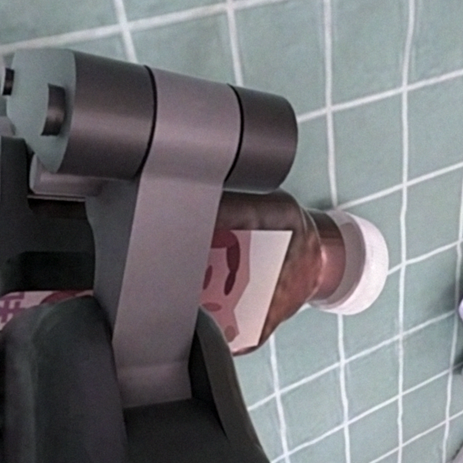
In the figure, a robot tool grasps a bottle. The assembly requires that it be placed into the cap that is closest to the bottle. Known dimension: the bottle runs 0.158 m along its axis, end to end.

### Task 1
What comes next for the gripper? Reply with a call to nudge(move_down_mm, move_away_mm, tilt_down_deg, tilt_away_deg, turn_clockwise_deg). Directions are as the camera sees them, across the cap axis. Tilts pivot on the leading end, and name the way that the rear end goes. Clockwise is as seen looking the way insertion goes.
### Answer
nudge(0.0, 0.3, -13, 3, 0)
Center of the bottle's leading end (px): [312, 254]
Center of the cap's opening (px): [327, 258]
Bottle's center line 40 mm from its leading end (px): [229, 257]
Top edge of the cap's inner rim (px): [338, 214]
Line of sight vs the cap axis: 47°
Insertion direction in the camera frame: [0.81, 0.31, 0.49]
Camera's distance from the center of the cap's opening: 20.6 cm
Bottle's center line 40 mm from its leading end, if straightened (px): [230, 230]
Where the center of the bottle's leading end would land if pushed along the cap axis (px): [327, 258]
